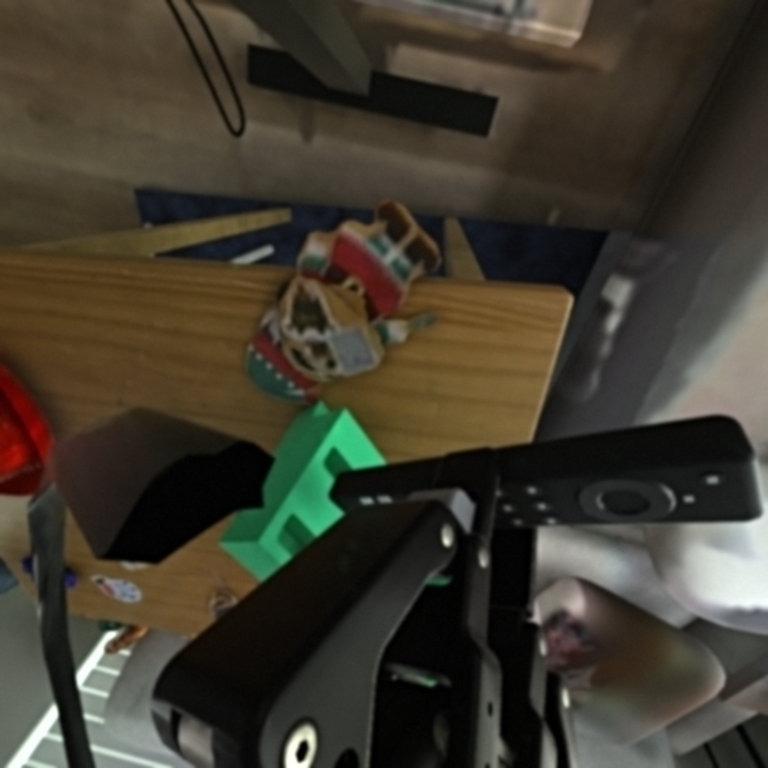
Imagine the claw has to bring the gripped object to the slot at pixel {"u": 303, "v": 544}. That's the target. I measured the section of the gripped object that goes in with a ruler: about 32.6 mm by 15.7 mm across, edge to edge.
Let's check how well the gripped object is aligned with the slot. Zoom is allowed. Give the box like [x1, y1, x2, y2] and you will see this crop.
[210, 280, 600, 670]
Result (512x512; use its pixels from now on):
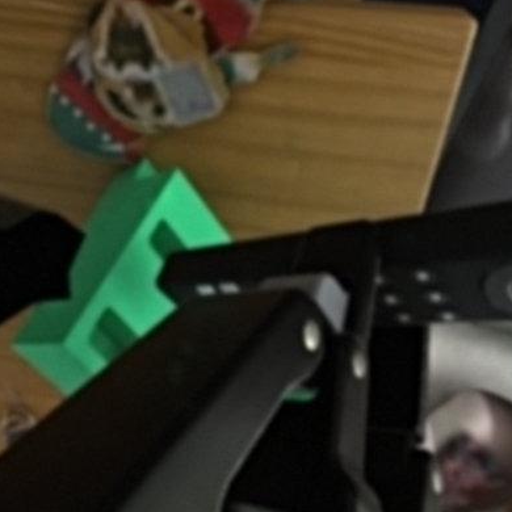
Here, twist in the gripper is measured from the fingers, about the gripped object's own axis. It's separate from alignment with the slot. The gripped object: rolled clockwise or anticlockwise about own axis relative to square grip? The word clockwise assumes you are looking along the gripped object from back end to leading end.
anticlockwise
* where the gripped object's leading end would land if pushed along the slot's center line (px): [134, 295]
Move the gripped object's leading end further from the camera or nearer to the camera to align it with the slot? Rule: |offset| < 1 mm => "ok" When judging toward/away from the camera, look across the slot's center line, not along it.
nearer
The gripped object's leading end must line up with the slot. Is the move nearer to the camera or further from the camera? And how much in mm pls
nearer, 5.9 mm
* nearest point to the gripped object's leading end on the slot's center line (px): [170, 347]
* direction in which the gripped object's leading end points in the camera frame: [-0.78, 0.25, 0.57]
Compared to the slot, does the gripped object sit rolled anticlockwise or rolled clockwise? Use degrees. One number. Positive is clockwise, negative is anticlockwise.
-6
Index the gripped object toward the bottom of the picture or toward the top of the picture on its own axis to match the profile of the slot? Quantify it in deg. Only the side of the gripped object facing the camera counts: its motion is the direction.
up, 6°
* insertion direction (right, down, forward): [-0.79, 0.25, 0.56]
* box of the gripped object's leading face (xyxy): [149, 251, 208, 328]
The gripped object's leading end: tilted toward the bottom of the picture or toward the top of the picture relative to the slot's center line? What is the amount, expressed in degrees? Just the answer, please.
up, 1°
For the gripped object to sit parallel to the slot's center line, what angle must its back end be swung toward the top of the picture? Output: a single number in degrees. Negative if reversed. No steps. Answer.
1
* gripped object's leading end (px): [181, 290]
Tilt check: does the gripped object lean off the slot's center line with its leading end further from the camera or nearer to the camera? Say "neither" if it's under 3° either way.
neither
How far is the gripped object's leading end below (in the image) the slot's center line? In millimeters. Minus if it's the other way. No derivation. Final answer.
-19.8
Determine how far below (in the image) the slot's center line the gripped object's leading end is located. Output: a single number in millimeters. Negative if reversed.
-19.8
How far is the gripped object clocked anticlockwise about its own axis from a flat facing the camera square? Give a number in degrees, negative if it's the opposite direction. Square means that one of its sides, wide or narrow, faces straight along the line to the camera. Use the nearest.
-36
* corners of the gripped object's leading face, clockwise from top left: [165, 251], [208, 295], [196, 328], [149, 285]
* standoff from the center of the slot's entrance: 26.6 mm
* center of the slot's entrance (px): [122, 347]
